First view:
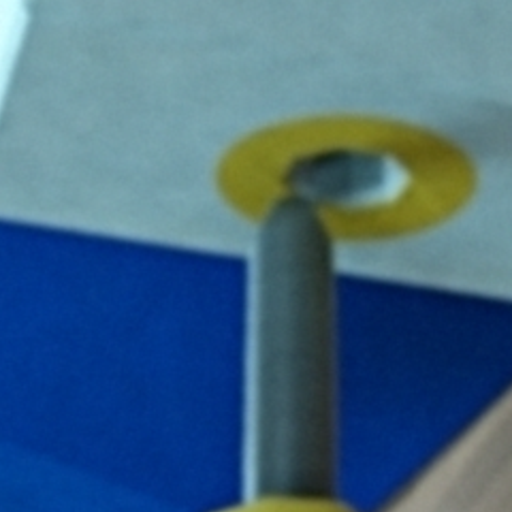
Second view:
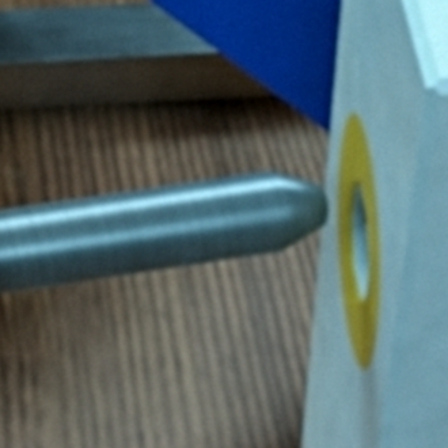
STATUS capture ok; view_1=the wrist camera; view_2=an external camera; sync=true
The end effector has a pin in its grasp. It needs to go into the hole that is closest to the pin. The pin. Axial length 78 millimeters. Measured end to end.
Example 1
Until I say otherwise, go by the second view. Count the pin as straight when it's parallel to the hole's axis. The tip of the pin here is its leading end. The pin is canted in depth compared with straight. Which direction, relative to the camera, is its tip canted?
Away from the camera
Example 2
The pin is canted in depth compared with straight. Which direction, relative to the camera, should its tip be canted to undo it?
Toward the camera
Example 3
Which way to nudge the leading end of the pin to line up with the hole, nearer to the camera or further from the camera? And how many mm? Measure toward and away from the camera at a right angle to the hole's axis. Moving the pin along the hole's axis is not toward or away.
4 mm further
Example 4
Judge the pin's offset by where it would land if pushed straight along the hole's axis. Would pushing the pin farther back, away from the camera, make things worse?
No
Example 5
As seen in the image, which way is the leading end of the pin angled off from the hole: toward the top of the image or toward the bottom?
top
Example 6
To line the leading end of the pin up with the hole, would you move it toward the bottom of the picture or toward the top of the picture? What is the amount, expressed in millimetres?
4 mm down
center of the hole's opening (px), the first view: (345, 181)
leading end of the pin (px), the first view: (292, 206)
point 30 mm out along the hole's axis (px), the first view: (341, 470)
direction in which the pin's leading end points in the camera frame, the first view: [0.01, -0.75, 0.66]
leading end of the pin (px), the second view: (323, 204)
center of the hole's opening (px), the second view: (357, 241)
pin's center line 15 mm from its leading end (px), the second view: (176, 226)
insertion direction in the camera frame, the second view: [1.00, -0.05, 0.01]
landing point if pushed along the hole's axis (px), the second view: (362, 202)
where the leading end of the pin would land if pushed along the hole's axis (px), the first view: (293, 171)
